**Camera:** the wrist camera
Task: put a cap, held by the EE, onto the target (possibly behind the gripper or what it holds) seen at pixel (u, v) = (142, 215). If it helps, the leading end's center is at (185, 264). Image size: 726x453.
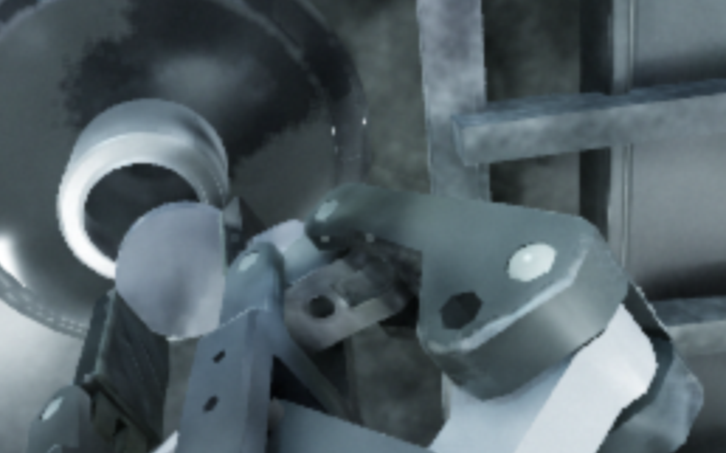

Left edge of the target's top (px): (78, 210)
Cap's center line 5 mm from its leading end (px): (185, 273)
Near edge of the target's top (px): (148, 157)
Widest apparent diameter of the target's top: 127 px
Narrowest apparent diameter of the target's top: 112 px
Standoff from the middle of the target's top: 4.9 mm
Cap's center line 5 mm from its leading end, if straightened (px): (184, 275)
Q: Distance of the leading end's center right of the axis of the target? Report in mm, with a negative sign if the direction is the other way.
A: 12.1
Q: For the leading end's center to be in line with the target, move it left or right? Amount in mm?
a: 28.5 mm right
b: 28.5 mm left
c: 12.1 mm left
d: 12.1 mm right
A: c
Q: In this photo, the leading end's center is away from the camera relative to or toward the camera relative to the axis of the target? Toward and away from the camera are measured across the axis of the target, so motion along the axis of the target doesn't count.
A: Away
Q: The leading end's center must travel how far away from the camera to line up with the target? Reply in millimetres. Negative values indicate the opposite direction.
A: -10.4
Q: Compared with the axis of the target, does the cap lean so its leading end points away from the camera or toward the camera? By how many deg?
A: Away, 7°
